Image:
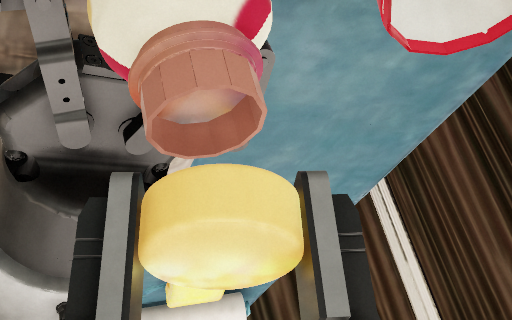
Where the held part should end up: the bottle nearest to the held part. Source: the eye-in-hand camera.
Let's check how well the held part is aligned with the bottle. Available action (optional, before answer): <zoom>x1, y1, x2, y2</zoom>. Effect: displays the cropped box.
<zoom>120, 40, 400, 320</zoom>
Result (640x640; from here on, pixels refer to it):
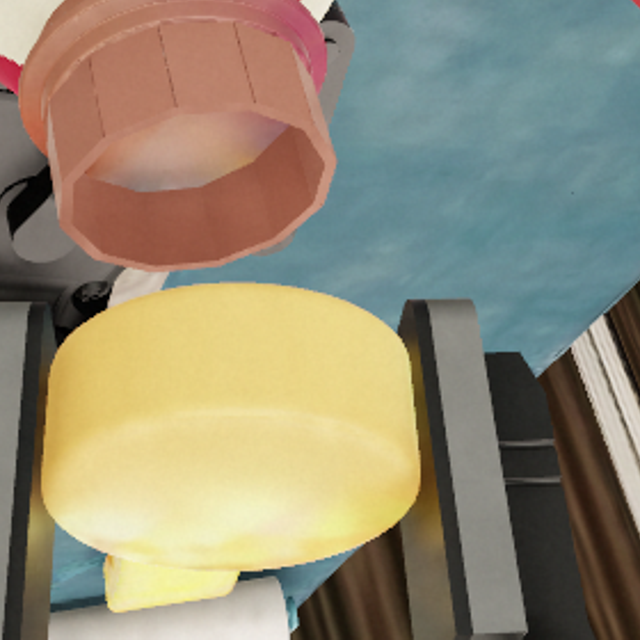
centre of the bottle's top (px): (199, 196)
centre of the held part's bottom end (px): (233, 365)
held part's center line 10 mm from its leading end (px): (236, 449)
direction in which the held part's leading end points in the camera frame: [-0.06, -0.84, 0.55]
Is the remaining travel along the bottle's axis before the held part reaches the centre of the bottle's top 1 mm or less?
no
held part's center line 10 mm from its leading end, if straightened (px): (251, 449)
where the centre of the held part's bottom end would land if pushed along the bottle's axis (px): (197, 194)
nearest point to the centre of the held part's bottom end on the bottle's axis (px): (235, 367)
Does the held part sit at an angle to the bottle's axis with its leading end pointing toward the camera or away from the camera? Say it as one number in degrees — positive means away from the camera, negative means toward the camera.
2
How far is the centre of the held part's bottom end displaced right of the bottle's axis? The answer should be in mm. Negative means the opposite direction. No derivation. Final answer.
-0.2
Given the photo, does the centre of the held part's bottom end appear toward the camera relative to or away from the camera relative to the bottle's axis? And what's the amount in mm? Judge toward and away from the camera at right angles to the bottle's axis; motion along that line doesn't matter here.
0.4 mm toward
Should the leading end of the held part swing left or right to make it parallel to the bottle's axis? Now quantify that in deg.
9° left
